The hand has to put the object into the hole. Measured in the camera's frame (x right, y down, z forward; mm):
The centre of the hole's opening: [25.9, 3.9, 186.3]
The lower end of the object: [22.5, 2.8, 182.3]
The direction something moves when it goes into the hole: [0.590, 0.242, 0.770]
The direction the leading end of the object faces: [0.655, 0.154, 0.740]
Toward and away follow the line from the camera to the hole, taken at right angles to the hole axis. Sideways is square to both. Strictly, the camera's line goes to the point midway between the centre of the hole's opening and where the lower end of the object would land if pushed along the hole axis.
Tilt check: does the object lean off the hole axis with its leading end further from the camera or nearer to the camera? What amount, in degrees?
2° nearer
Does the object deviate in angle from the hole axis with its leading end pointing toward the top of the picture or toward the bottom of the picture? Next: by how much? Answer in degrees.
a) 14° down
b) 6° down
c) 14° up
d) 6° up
d
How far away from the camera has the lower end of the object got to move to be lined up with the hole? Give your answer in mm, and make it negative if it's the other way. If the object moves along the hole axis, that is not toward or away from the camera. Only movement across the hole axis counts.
0
